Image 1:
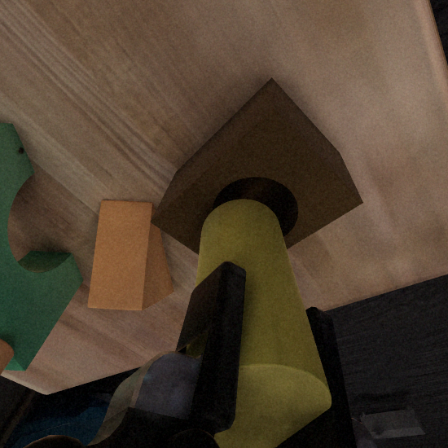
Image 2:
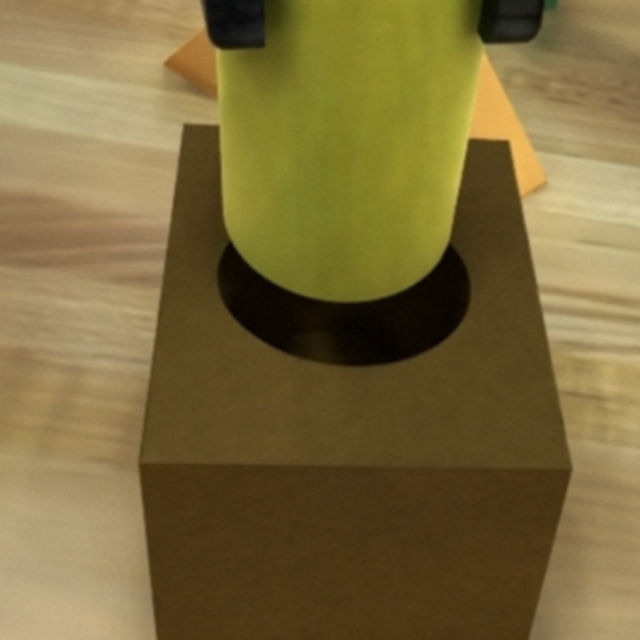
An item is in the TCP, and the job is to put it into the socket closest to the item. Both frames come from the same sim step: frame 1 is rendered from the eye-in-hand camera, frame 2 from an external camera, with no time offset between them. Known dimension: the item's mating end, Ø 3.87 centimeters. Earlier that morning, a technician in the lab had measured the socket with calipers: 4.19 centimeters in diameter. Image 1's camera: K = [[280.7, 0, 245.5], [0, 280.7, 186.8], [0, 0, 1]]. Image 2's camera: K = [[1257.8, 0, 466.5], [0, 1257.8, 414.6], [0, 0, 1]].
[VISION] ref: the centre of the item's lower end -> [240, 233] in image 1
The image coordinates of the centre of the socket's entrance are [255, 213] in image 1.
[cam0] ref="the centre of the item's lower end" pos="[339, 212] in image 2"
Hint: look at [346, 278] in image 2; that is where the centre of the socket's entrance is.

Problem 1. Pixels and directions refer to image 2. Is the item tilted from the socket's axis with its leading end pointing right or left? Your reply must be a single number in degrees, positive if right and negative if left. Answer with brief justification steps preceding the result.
Leading end at [339, 212]
30 mm back along its center line: [352, 72]
If it were straight, that would be at [348, 49]
The difference has a component of 5.2 px right
At about 6.8 px/mm, that's 5.2 / 6.8 = 0.8 mm
Its rear end leans asin(0.8 / 30) = 2° that way, so its leading end points left
So: -2
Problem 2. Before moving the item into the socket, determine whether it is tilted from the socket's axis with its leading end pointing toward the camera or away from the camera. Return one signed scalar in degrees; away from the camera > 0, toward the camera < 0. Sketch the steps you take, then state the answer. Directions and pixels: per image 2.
If it were straight, the item would be seen about 54° from end-on
It's seen about 43° from end-on
Its rear end leans 54 - 43 = 11° toward the camera, so its leading end points away from the camera
So: 11
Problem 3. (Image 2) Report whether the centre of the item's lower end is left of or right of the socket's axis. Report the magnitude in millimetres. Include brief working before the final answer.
Leading end at [339, 212], socket at [346, 278]
Gap along the axis ≈ 5.3 mm
Pushed straight in, it lands at [338, 238]
Its miss has a component of 10.0 px left
Scale that way ≈ 6.05 px/mm
Offset = 10.0 / 6.05 = 1.7 mm
So: left, 1.7 mm
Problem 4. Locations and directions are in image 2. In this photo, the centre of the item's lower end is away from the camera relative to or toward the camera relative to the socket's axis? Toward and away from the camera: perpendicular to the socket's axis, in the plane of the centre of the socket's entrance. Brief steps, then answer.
Image 2: leading end at [339, 212], socket at [346, 278]
Image 1: leading end at [240, 233], socket at [255, 213]
Let g be the gap along the axis, d the offset away from image 2's camera, and s the offset to the right in image 2
s ≈ -1.7 mm
In image 2 it looks 10.8 mm out along the axis: 0.78 g + 0.63 d = 10.8
In image 1 it looks -6.5 mm across the axis (right is positive): -0.72 d - 0.69 s = -6.5
Solving: g = 5.2 mm, d = 10.7 mm
So: away
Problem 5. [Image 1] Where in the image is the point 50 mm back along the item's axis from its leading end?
[248, 322]
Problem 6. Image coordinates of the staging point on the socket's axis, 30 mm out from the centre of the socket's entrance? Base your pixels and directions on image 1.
[252, 262]
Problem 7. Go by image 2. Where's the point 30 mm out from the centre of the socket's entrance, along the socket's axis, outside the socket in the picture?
[355, 119]
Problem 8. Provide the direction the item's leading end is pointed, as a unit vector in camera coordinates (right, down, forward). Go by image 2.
[-0.14, 0.55, 0.82]
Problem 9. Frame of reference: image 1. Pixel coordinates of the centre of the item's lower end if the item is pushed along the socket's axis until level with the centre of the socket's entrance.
[241, 226]
